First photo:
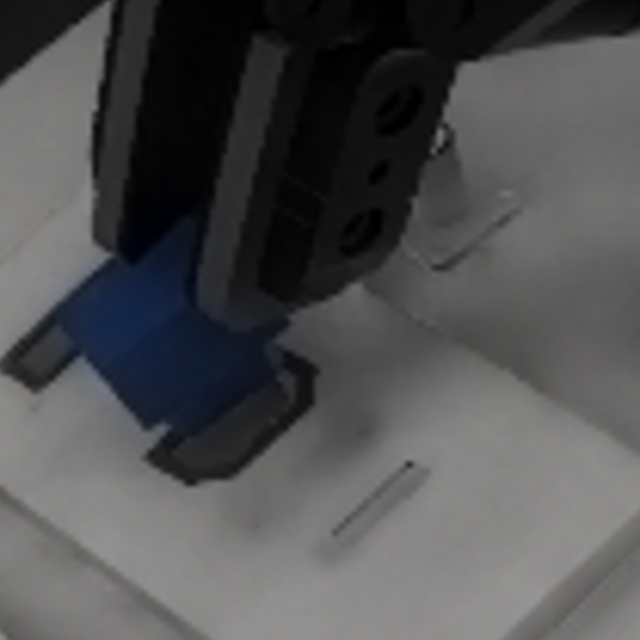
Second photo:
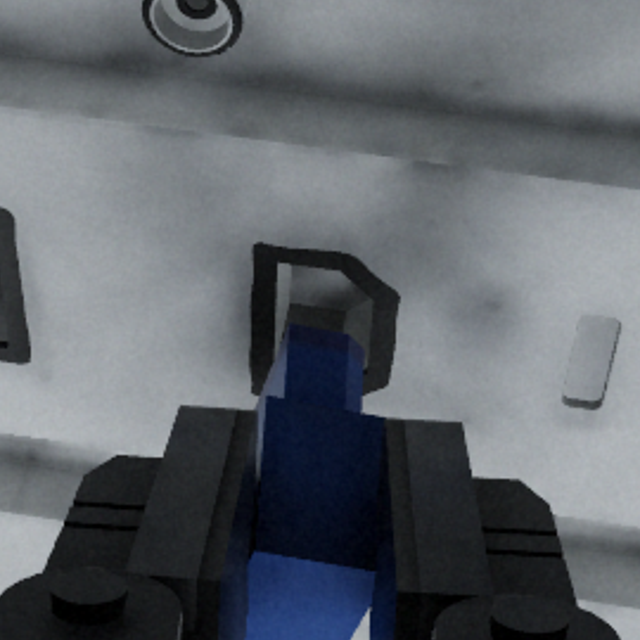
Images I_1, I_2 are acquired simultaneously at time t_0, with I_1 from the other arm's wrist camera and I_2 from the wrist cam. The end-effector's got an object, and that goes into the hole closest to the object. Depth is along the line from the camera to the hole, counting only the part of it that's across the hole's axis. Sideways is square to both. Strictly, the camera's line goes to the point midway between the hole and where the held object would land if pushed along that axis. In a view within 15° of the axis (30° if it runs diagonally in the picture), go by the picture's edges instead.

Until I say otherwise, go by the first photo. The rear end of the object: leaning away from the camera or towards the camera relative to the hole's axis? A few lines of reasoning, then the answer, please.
If it were straight, the object would be seen about 44° from end-on
It's seen about 36° from end-on
Its rear end leans 44 - 36 = 8° towards the camera, so its leading end points away from the camera
Final answer: towards
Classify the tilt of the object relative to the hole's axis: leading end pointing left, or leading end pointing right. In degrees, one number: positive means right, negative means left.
3
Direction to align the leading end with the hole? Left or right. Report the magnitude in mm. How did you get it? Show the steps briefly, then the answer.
Leading end at [222, 387], hole at [238, 417]
Gap along the axis ≈ 6.6 mm
Pushed straight in, it lands at [239, 415]
Its miss has a component of 1.5 px right
Scale that way ≈ 7.88 px/mm
Offset = 1.5 / 7.88 = 0.2 mm
Final answer: 0.2 mm left
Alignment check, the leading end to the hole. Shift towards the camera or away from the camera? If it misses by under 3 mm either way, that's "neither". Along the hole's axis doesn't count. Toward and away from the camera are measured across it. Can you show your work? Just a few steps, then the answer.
The first photo: leading end at [222, 387], hole at [238, 417]
The second photo: leading end at [308, 378], hole at [321, 331]
Let g be the gap along the axis, d the offset away from the first photo's camera, and s the offset to the right in the first photo
s ≈ 0.2 mm
In the first photo it looks 4.8 mm out along the axis: 0.67 g + 0.74 d = 4.8
In the second photo it looks 4.8 mm out along the axis: 0.75 g - 0.16 d - 0.64 s = 4.8
Solving: g = 6.7 mm, d = 0.5 mm
Final answer: neither
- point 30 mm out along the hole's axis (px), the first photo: [159, 282]
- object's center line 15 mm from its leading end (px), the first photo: [183, 332]
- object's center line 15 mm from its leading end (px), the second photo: [300, 507]
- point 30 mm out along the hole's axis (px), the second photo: [272, 573]
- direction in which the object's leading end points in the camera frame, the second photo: [0.06, -0.79, 0.62]
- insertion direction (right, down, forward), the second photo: [0.16, -0.72, 0.68]
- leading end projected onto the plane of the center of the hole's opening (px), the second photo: [318, 329]
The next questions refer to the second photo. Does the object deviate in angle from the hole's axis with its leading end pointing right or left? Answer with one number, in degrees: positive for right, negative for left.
-6
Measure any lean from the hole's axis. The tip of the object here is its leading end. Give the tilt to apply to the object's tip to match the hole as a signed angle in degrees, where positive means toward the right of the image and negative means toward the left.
+6°
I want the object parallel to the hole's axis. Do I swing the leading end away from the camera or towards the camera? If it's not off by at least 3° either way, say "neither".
away
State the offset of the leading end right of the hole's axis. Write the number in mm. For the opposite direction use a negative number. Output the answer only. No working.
-0.3
